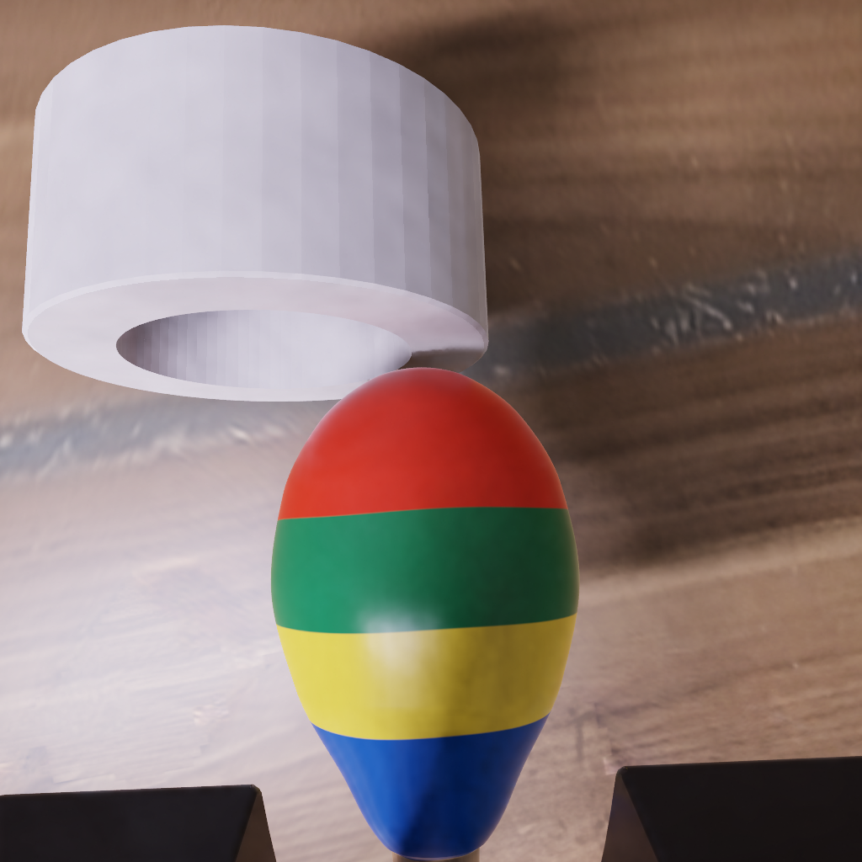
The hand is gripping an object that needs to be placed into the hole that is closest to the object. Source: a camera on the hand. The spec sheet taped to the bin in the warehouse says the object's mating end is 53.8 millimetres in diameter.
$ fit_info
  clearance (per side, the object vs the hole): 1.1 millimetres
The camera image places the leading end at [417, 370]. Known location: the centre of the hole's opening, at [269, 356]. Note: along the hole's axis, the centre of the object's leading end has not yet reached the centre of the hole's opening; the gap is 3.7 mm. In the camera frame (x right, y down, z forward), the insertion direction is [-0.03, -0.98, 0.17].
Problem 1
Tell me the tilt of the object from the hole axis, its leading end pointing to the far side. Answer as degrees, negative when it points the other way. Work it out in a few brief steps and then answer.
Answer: If it were straight, the object would be seen about 76° from end-on
It's seen about 76° from end-on
Its back end leans 76 - 76 = 0°
Final answer: 0

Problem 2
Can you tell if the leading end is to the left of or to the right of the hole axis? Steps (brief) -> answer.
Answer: Leading end at [417, 370], hole at [269, 356]
Gap along the axis ≈ 3.7 mm
Pushed straight in, it lands at [416, 352]
Its miss has a component of 147.2 px right
Scale that way ≈ 5.08 px/mm
Offset = 147.2 / 5.08 = 29.0 mm
Final answer: Right

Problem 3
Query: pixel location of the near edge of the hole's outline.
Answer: [252, 309]

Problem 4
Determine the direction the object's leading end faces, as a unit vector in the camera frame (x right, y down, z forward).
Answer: [-0.04, -0.98, 0.17]

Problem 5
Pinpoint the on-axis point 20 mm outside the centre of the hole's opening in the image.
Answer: [269, 456]

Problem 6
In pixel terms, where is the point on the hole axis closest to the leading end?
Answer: [269, 374]
